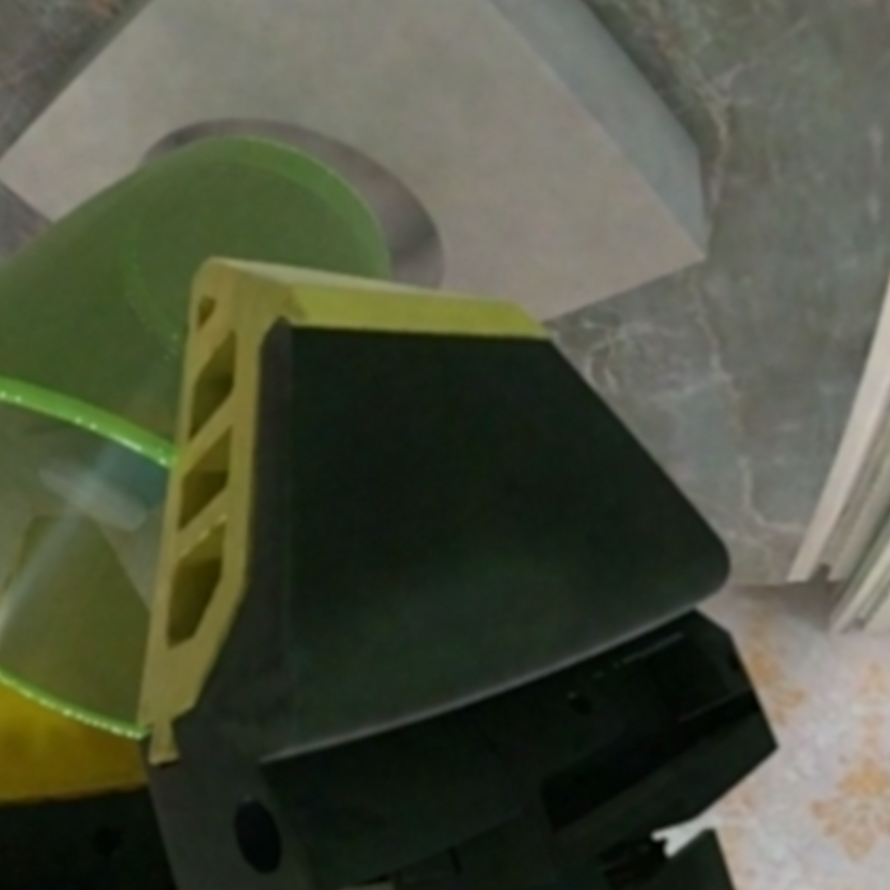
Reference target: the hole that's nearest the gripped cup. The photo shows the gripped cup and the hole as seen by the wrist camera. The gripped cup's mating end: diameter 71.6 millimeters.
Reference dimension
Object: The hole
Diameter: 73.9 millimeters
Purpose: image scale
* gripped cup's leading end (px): (251, 263)
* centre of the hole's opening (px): (281, 244)
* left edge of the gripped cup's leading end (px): (125, 207)
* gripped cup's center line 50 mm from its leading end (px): (168, 416)
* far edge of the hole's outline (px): (247, 324)
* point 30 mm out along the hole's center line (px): (238, 352)
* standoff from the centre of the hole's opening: 9.1 mm
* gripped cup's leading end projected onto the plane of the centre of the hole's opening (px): (264, 233)

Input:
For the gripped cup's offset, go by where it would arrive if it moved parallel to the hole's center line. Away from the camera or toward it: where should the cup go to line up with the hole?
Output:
Away from it

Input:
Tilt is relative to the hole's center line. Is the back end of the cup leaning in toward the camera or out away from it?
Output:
toward
